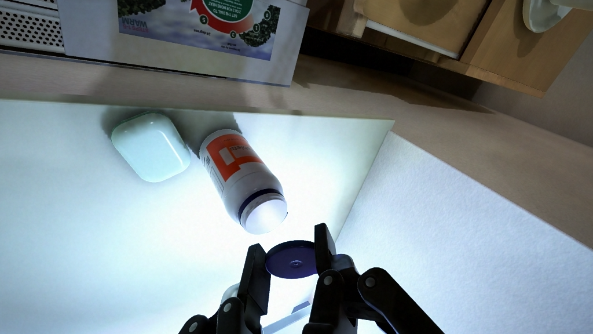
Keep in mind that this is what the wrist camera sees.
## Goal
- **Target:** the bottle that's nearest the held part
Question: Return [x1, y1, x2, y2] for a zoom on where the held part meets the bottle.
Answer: [220, 174, 380, 334]
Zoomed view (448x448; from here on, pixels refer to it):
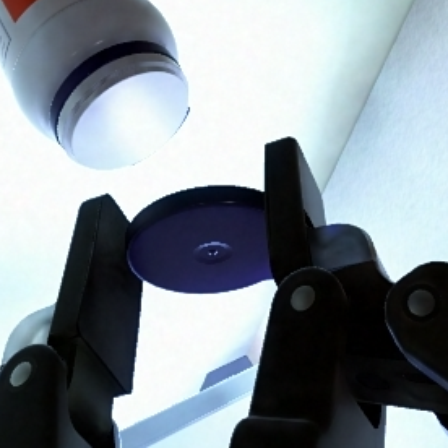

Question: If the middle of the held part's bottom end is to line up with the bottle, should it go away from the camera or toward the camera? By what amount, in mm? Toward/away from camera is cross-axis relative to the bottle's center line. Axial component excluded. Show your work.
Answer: Leading end at (213, 234), bottle at (133, 123)
Gap along the axis ≈ 41.8 mm
Pushed straight on, it lands at (133, 112)
Its miss has a component of 9.2 px toward the camera
Scale that way ≈ 2.31 px/mm
Offset = 9.2 / 2.31 = 4.0 mm
=> 4.0 mm away

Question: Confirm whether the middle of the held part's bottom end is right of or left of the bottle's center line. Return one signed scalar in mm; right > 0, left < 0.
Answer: 1.6

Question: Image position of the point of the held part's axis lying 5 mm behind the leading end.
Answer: (215, 255)

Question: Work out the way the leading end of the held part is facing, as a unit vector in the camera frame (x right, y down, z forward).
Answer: [-0.07, -0.64, 0.76]

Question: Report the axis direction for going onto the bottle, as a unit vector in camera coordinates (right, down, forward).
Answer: [-0.51, -0.54, 0.67]

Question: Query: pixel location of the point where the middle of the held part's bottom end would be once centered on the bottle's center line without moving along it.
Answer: (212, 245)

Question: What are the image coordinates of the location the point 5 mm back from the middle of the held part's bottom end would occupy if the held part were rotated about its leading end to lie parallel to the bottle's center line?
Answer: (225, 251)

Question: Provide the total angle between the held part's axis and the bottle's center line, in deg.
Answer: 27
